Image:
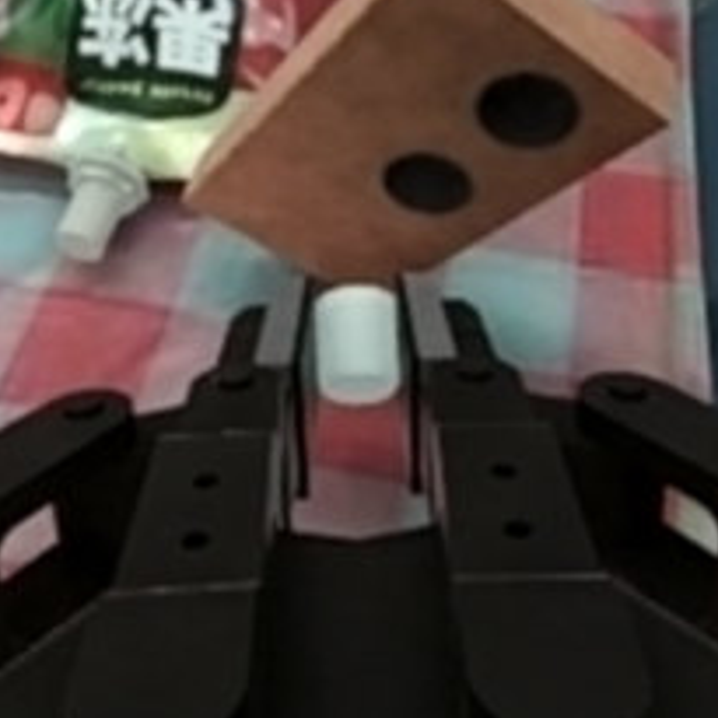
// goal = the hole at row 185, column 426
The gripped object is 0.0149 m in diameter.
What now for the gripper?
Swing the gripped object's tail end 13 degrees left and 2 degrees toward the camera, pivoting on its leading end. Move the gripped object 7 mm right and 11 mm toward the camera. Then push it straight in.
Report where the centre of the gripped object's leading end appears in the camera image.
(356, 306)
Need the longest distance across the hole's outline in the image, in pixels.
88 px
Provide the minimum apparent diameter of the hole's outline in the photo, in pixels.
56 px
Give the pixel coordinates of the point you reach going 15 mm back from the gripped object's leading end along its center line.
(358, 384)
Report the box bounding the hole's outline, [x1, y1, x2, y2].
[384, 155, 470, 212]
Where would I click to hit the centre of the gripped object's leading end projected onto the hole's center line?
(406, 284)
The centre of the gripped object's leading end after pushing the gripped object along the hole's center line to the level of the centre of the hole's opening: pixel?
(380, 210)
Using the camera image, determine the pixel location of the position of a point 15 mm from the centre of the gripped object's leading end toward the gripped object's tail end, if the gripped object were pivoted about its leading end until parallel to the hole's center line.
(338, 380)
